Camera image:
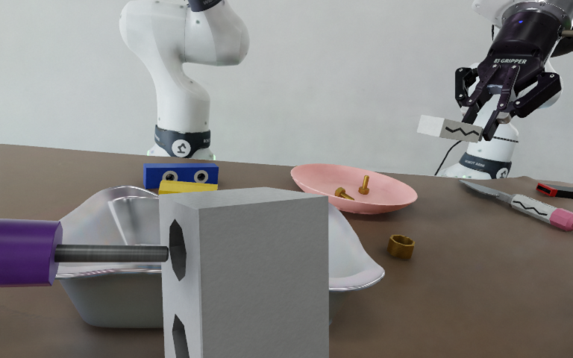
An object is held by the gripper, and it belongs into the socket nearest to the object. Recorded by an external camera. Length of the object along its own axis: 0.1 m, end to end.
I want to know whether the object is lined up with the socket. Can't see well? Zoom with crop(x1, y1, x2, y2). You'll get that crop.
crop(0, 28, 330, 358)
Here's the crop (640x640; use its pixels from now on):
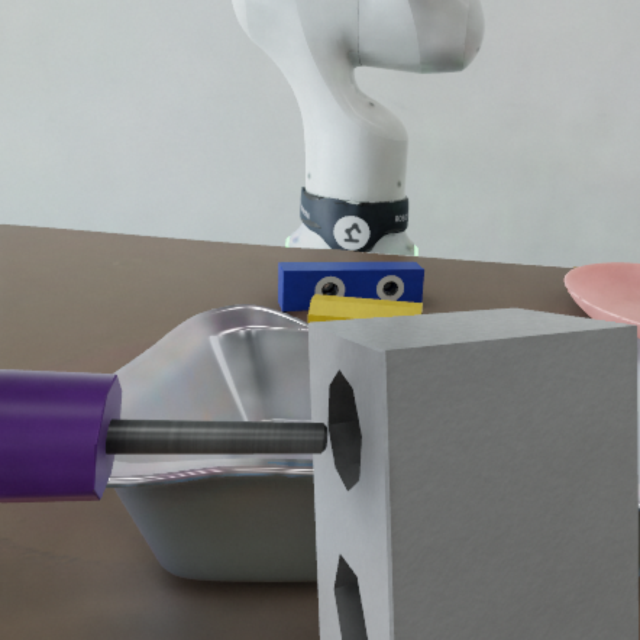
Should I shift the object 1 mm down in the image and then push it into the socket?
No. That move goes the wrong way. Tilt the object's rear end 10.2 degrees down in the image and 6.6 degrees towards the camera, pivoting on its leading end. Move the object 1 mm up in the image. Then push it straight in.
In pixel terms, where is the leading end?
(326, 438)
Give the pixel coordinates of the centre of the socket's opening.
(343, 430)
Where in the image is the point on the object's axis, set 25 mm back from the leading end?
(181, 437)
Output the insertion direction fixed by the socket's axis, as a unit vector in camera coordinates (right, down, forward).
[0.83, -0.05, 0.55]
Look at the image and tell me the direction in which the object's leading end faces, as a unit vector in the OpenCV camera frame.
[0.90, 0.10, 0.42]
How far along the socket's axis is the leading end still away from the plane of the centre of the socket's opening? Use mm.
3 mm
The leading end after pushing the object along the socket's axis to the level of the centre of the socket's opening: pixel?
(343, 435)
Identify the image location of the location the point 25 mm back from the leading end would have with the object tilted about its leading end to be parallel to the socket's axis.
(180, 462)
